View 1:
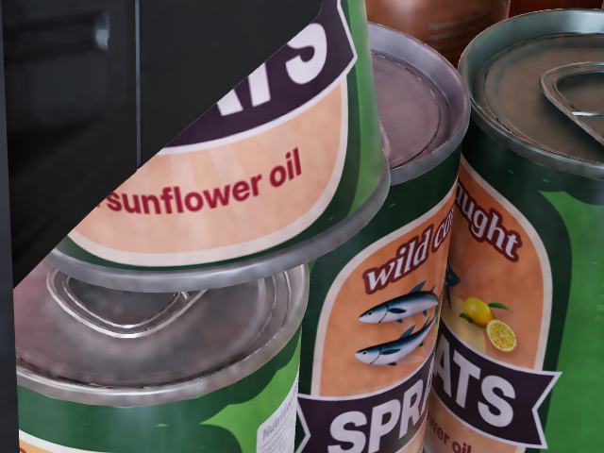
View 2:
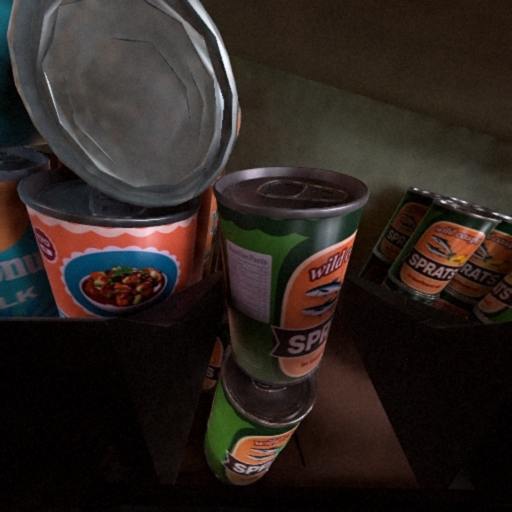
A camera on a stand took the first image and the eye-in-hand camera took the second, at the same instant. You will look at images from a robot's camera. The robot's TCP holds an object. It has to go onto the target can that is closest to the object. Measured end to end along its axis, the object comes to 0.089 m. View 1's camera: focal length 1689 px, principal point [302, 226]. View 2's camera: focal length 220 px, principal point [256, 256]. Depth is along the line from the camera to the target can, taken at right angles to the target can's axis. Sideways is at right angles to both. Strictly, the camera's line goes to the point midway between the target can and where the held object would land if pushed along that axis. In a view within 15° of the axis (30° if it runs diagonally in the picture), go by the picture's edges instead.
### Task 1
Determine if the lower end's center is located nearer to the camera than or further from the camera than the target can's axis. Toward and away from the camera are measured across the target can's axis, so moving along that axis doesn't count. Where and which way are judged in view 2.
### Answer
further
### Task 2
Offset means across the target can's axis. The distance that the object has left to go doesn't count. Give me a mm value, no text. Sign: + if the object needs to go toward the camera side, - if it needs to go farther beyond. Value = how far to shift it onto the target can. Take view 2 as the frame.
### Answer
12.6
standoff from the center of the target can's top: 8.8 mm
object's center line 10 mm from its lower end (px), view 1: [199, 139]
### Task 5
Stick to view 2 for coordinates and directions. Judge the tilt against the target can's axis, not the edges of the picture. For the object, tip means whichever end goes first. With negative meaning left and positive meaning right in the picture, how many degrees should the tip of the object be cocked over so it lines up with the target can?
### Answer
-11°
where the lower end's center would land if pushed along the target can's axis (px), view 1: [209, 247]
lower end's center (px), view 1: [210, 200]
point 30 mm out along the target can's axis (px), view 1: [126, 97]
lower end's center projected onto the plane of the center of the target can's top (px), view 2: [272, 348]
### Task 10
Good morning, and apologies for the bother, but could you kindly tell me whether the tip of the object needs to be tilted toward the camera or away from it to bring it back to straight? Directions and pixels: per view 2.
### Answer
Toward
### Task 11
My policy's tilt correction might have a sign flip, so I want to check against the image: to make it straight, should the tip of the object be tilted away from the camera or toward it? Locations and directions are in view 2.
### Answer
The tip should be tilted toward the camera.
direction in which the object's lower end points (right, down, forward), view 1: [0.13, 0.87, 0.47]
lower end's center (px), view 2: [276, 338]
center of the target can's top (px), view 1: [129, 269]
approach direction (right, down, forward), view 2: [-0.22, 0.84, 0.50]
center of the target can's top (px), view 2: [270, 368]
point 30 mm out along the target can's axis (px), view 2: [286, 331]
